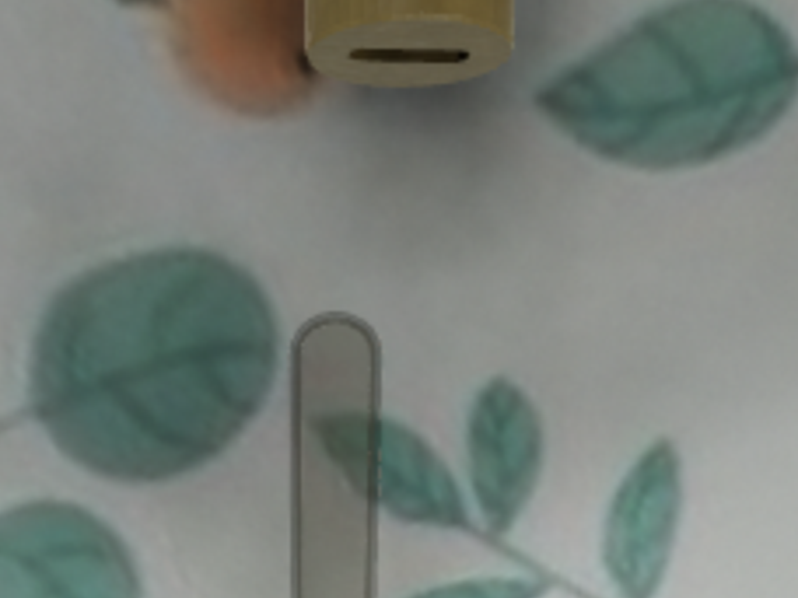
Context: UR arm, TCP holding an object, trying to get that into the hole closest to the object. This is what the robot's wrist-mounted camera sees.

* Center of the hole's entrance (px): [409, 56]
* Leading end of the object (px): [335, 311]
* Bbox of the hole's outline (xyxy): [348, 48, 470, 62]
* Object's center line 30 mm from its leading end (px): [334, 572]
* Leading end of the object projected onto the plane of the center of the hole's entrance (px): [334, 63]
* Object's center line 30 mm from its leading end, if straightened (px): [336, 574]
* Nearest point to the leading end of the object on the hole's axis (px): [407, 308]
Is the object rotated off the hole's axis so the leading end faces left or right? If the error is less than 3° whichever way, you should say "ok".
ok
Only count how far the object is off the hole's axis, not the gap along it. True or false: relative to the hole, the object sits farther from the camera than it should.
True
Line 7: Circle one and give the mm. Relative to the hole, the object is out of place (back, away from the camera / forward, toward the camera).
Back, away from the camera, 2 mm
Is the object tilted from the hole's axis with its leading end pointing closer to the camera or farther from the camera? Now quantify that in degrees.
Closer, 5°
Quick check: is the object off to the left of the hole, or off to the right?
It's off to the left.
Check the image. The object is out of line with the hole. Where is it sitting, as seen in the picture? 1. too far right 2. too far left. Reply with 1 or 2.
2
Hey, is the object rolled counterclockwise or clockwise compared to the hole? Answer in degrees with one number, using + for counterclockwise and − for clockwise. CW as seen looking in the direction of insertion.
12
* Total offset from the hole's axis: 8 mm
